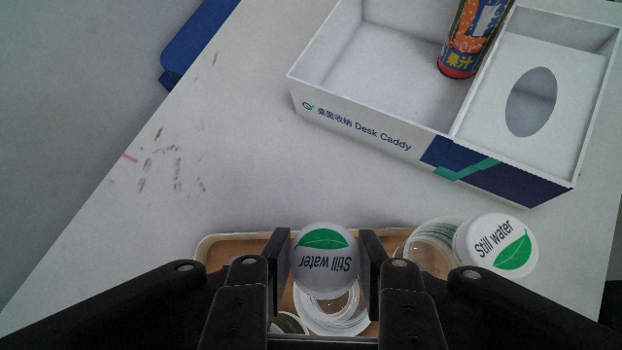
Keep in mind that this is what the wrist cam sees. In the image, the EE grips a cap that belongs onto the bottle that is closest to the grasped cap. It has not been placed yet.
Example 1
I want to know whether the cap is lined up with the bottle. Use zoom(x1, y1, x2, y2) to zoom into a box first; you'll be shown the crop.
zoom(230, 140, 440, 350)
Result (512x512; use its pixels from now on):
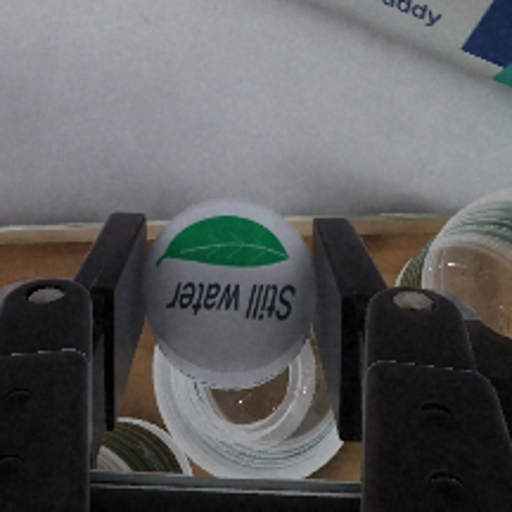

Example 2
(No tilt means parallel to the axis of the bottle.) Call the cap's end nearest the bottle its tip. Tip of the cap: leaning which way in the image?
Left

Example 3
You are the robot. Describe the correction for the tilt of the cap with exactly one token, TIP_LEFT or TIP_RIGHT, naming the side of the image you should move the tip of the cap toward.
TIP_RIGHT

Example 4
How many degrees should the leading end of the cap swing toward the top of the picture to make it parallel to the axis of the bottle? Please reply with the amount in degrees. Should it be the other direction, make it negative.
+9

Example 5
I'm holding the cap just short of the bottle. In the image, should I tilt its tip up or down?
Up

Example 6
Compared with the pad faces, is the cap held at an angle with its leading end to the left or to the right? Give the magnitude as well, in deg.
0°

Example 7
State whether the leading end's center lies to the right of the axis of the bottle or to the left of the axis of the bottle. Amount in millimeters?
0.2 mm left

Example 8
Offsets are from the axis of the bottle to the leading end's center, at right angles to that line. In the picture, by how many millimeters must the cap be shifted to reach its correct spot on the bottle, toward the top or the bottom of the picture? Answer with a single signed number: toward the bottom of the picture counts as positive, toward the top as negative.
+12.7 mm

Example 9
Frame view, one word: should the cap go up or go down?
down
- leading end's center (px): [229, 300]
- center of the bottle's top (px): [234, 369]
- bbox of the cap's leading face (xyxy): [147, 222, 312, 389]
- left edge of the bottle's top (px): [169, 369]
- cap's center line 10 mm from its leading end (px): [229, 287]
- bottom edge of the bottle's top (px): [235, 443]
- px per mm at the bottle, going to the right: 5.1
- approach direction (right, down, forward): [0.14, 0.37, 0.92]
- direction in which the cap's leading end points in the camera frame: [0.05, 0.52, 0.85]

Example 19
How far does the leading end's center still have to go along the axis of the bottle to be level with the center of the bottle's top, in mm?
Can't tell exactly from nearly end-on: probably 0 to 10 mm. A side view would settle it.
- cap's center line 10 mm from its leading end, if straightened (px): [224, 296]
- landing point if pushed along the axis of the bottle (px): [231, 302]
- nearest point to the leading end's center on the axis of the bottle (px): [232, 370]
